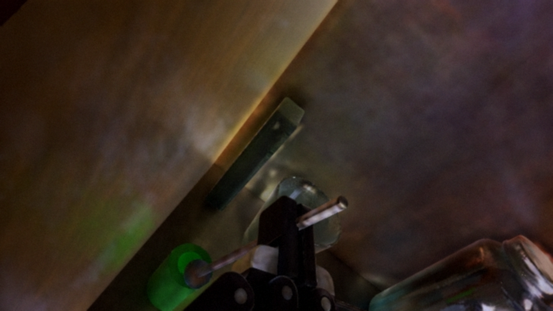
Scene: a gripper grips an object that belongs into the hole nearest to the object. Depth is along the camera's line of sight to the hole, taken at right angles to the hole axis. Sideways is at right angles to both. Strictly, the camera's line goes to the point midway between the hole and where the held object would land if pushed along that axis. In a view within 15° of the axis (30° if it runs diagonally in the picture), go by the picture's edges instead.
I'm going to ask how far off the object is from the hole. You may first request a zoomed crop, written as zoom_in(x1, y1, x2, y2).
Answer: zoom_in(130, 141, 300, 311)
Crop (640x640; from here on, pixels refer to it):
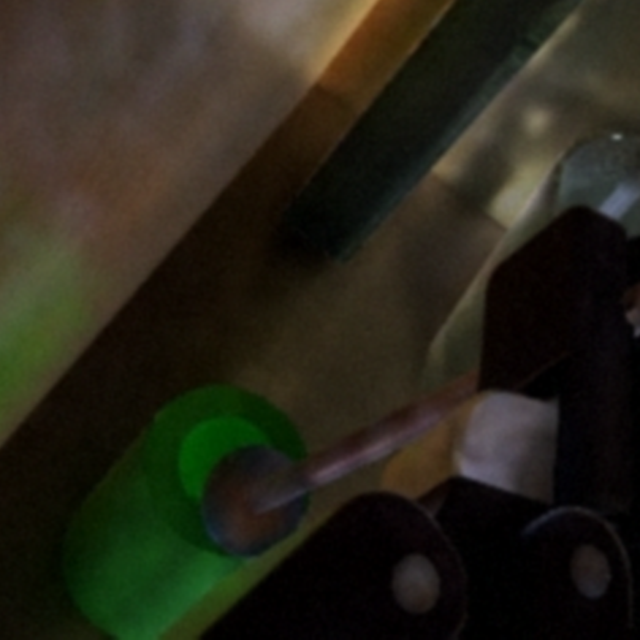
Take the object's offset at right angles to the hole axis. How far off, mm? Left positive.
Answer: -6.8 mm
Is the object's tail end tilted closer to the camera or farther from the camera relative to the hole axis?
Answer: Closer
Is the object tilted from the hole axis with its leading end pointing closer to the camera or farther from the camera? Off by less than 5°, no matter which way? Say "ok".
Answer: Farther
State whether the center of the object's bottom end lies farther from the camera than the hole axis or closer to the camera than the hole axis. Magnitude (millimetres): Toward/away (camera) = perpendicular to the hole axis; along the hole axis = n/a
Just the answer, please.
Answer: Closer, 4.6 mm
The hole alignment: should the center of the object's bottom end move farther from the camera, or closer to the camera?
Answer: Farther
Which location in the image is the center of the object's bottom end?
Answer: (251, 501)
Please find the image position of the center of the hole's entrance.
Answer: (231, 467)
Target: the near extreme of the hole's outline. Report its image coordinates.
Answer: (194, 503)
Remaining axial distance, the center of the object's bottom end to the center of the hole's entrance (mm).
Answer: 4.4 mm
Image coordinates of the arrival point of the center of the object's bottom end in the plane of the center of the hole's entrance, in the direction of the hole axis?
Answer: (241, 511)
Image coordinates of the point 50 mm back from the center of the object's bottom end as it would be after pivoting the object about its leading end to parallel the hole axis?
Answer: (394, 362)
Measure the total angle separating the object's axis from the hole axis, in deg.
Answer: 13°
